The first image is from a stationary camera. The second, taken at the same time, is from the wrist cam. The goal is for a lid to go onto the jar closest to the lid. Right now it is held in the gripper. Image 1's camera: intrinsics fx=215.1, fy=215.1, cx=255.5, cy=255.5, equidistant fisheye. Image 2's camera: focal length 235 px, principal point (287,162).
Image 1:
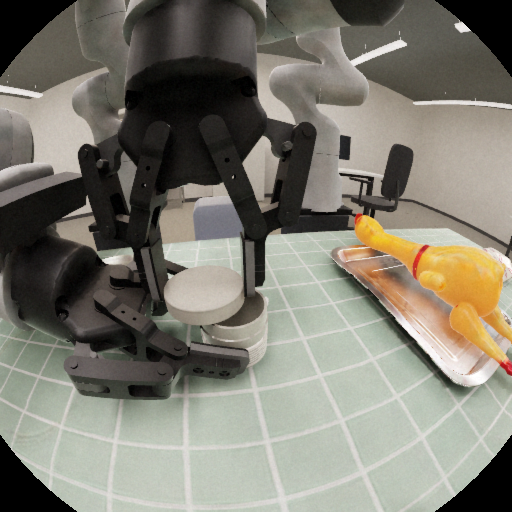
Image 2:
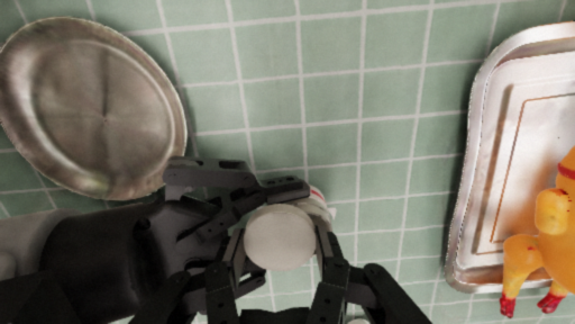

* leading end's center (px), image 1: (205,298)
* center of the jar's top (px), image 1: (232,303)
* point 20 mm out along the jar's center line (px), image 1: (230,278)
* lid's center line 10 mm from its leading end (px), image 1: (203,286)
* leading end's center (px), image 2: (280,233)
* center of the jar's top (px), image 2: (303,236)
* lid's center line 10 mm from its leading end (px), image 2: (279,242)
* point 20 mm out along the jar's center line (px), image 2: (306,255)
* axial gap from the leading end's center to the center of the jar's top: 1.8 mm
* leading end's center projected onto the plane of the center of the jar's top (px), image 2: (280,232)
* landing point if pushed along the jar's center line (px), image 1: (205,300)
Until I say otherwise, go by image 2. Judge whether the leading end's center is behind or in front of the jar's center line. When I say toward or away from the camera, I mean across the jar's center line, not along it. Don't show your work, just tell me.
in front
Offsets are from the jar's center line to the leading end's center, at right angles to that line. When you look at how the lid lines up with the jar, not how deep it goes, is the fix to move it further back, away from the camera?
Yes
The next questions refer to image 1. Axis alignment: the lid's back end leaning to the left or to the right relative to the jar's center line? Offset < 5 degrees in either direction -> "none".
none
